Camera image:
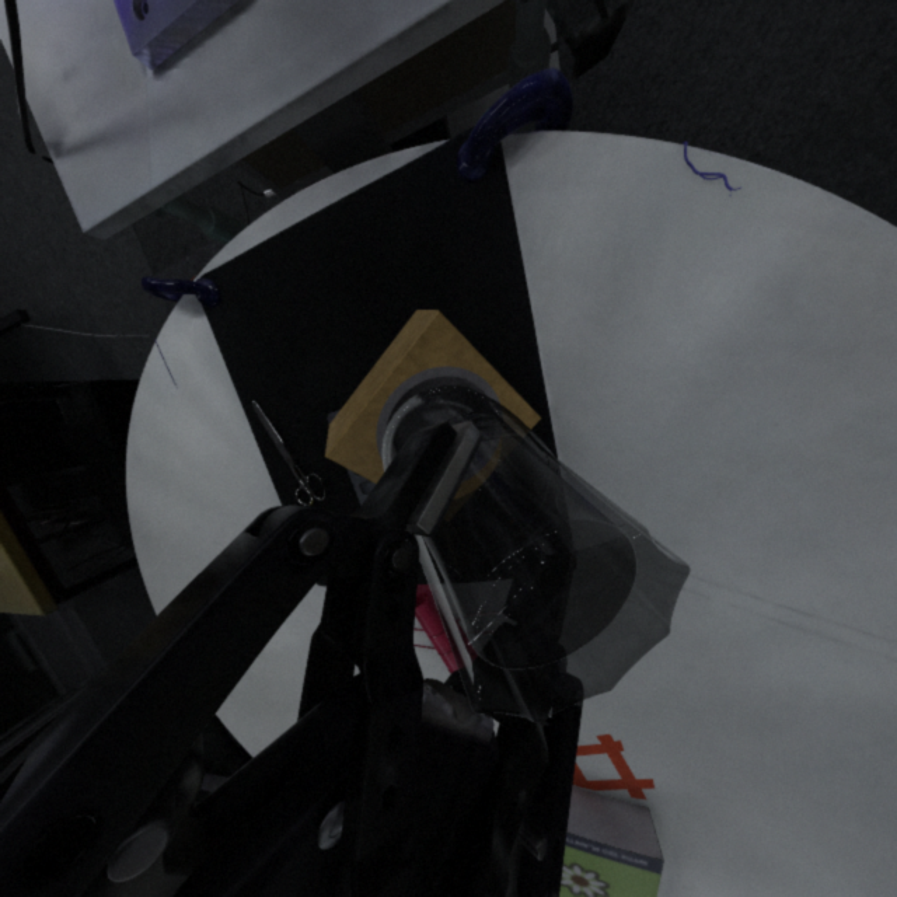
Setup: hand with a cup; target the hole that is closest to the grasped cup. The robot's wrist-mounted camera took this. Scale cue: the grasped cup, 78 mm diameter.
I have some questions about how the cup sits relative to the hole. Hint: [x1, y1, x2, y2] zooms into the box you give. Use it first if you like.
[280, 250, 750, 720]
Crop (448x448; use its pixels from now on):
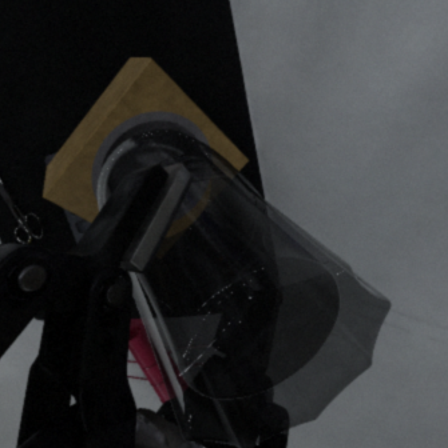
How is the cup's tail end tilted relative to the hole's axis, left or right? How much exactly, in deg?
left, 3 degrees
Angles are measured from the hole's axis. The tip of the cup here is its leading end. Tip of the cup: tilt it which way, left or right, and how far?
3° to the left
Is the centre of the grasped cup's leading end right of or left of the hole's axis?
left
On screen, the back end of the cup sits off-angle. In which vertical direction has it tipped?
Up
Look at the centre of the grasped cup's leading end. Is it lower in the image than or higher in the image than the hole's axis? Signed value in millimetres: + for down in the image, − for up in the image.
-1.4
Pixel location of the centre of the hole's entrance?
x=156, y=175
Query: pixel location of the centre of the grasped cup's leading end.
x=159, y=190
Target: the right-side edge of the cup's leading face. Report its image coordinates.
x=215, y=183
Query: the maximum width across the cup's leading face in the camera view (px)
122 px
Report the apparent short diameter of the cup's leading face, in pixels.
109 px
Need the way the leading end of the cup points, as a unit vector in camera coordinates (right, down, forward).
[-0.27, -0.36, 0.89]
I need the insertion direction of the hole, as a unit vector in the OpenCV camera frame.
[-0.31, -0.42, 0.85]
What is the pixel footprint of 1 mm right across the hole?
1.3
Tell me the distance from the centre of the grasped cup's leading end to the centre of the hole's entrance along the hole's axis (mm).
26.5 mm
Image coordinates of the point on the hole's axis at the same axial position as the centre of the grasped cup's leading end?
x=168, y=190
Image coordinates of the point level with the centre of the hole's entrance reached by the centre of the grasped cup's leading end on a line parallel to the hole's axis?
x=148, y=174
